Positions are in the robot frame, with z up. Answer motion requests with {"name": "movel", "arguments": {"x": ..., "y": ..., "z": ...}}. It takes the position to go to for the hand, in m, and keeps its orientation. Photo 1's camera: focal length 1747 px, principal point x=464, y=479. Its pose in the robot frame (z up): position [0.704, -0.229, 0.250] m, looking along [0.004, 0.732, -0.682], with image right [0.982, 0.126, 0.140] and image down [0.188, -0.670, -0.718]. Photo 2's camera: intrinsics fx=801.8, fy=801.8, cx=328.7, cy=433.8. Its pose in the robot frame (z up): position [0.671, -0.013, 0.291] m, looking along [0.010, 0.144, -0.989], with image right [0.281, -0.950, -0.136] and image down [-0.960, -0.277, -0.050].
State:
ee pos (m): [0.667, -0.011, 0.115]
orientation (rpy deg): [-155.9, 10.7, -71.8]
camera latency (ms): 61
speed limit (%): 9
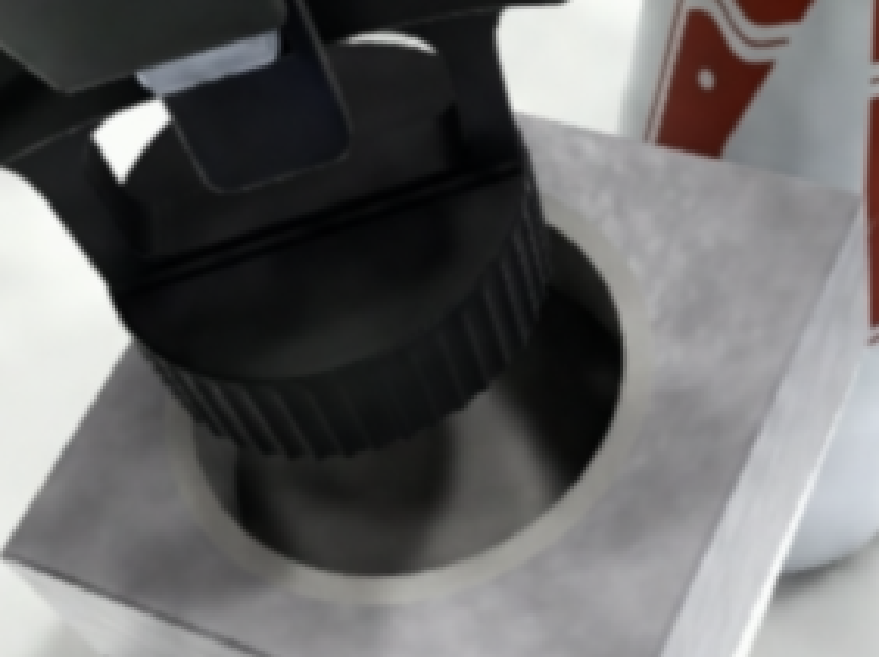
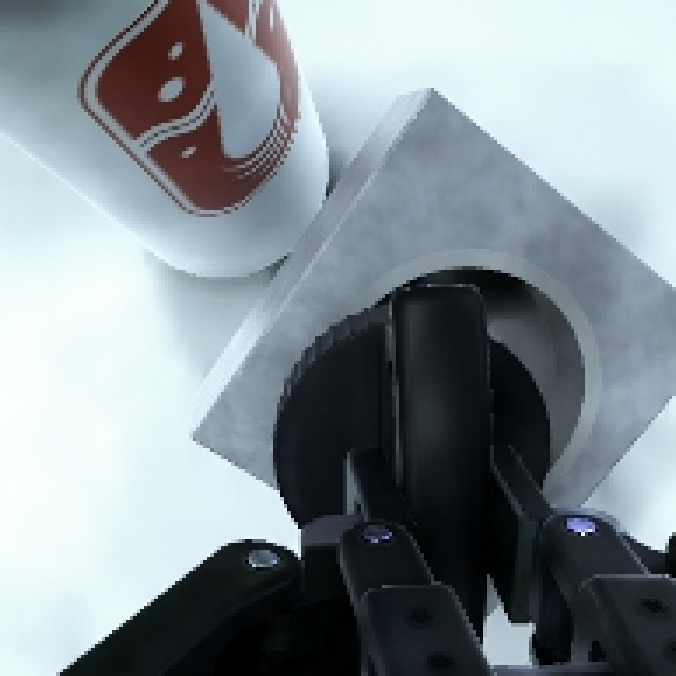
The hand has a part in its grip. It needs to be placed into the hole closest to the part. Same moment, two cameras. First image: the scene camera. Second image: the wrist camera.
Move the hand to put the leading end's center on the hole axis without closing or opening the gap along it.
{"name": "movel", "arguments": {"x": 0.677, "y": -0.025, "z": 0.113}}

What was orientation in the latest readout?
[-155.9, 10.7, -71.8]
